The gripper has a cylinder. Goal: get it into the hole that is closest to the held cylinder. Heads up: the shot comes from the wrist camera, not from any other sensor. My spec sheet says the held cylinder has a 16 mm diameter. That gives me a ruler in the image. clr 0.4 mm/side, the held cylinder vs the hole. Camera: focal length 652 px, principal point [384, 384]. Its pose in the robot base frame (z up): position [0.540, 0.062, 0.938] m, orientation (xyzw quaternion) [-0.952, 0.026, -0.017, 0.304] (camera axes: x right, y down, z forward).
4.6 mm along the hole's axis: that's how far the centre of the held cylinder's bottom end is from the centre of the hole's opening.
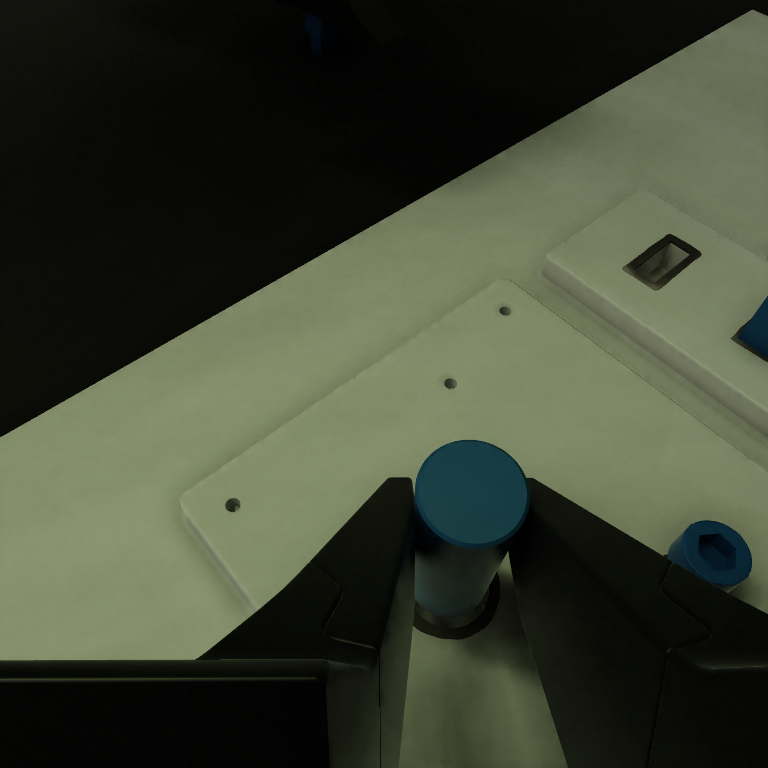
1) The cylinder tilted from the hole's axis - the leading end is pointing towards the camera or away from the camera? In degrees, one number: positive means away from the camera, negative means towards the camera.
6

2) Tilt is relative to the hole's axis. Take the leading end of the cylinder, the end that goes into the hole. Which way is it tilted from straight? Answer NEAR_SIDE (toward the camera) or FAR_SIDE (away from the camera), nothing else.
FAR_SIDE

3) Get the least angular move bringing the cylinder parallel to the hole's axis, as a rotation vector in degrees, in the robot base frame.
[-5, 2, 0]

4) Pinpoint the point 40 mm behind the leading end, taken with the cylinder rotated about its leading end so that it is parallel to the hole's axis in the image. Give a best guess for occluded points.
[472, 489]

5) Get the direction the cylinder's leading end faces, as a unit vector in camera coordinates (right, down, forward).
[0.01, 0.50, 0.86]

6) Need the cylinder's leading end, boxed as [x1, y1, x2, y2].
[408, 538, 486, 618]

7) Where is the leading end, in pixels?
[447, 577]

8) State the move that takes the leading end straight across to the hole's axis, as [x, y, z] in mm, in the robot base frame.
[0.6, -0.3, 0.0]

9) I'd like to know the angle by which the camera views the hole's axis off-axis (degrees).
19 degrees

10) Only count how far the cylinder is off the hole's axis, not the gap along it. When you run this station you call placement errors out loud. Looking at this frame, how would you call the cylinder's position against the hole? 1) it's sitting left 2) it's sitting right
1

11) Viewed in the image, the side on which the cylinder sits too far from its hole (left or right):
Left

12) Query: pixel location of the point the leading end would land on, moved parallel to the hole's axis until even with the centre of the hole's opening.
[445, 584]
